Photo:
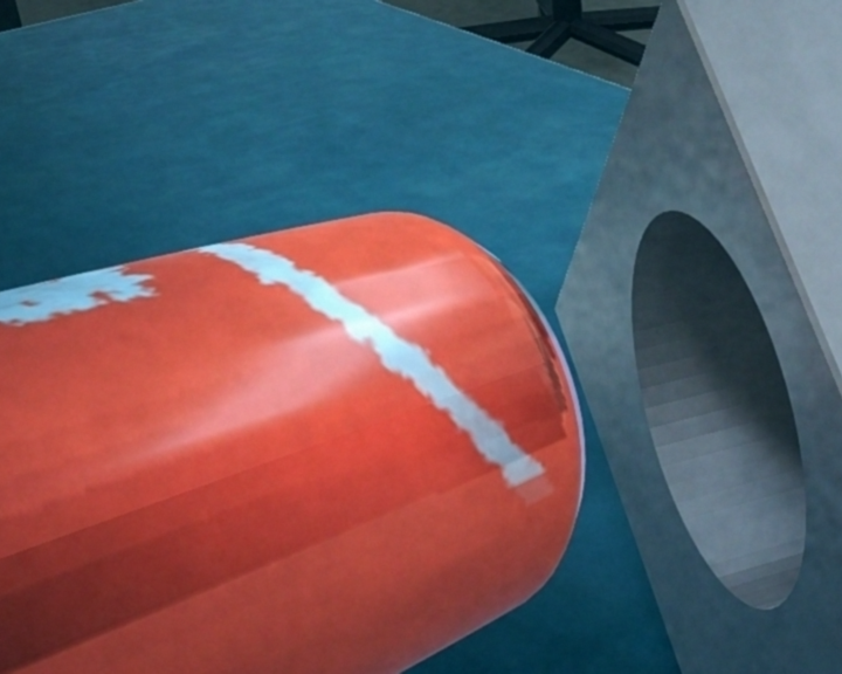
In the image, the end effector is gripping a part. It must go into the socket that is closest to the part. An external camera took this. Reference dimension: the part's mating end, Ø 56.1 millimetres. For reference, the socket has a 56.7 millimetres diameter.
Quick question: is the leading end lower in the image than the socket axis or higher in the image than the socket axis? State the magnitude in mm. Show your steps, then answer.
Leading end at (458, 404), socket at (708, 410)
Gap along the axis ≈ 34.4 mm
Pushed straight in, it lands at (694, 346)
Its miss has a component of 65.2 px up in the image
Scale that way ≈ 7.17 px/mm
Offset = 65.2 / 7.17 = 9.1 mm
Final answer: higher, 9.1 mm
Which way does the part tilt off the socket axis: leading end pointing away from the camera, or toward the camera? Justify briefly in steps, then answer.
If it were straight, the part would be seen about 79° from end-on
It's seen about 54° from end-on
Its rear end leans 79 - 54 = 25° toward the camera, so its leading end points away from the camera
Final answer: away
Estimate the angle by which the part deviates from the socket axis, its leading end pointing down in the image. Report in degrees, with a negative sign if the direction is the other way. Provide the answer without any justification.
-6
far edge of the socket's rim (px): (647, 421)
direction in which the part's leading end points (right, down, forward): [0.71, -0.25, 0.66]
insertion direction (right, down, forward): [0.93, -0.22, 0.28]
